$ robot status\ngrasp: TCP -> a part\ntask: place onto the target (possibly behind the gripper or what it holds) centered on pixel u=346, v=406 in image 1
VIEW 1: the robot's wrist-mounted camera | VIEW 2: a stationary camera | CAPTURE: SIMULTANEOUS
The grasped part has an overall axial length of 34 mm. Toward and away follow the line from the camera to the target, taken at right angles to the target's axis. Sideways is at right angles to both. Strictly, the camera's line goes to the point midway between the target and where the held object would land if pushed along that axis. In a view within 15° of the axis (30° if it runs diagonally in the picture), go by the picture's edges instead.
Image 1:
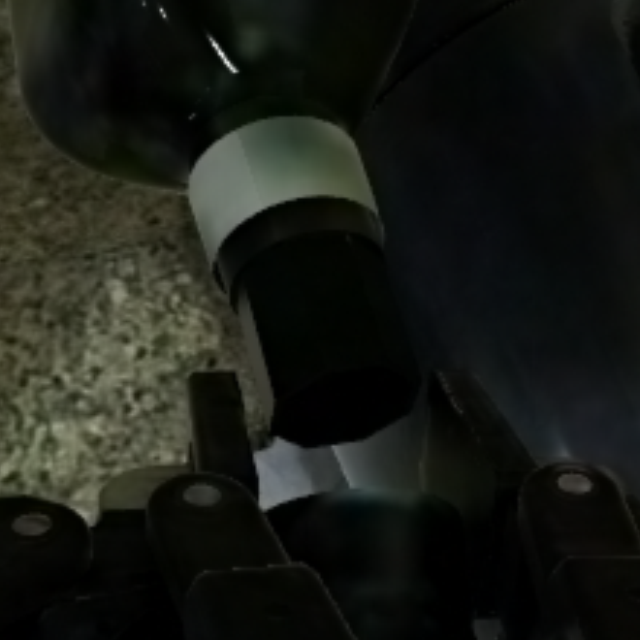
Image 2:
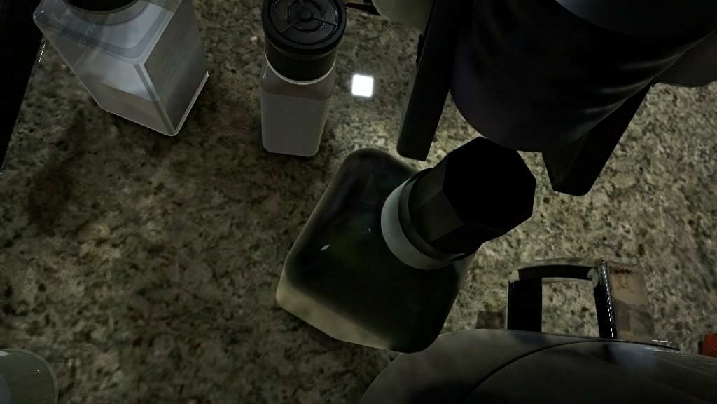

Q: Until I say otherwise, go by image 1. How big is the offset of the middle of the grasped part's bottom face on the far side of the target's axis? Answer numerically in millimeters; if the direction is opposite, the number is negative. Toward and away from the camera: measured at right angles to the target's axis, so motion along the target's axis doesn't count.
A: -13.4
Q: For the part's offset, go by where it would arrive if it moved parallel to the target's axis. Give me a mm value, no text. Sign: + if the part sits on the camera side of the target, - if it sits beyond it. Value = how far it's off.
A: 13.4
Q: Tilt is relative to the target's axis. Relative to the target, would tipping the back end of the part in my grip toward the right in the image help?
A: Yes
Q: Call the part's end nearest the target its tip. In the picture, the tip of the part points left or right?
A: right
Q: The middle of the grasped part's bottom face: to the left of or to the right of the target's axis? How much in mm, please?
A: left, 4.5 mm
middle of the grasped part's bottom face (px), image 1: (350, 536)
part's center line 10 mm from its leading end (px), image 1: (356, 605)
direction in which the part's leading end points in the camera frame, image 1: [0.01, -0.84, 0.55]
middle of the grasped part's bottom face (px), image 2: (525, 79)
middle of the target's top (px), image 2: (490, 184)
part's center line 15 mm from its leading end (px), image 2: (560, 31)
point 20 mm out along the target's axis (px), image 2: (535, 156)
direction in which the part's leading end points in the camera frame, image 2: [-0.03, 0.27, 0.96]
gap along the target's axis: 27.0 mm
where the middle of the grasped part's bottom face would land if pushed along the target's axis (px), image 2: (468, 133)
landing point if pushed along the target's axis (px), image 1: (305, 372)
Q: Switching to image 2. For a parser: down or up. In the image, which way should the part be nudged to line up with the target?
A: down
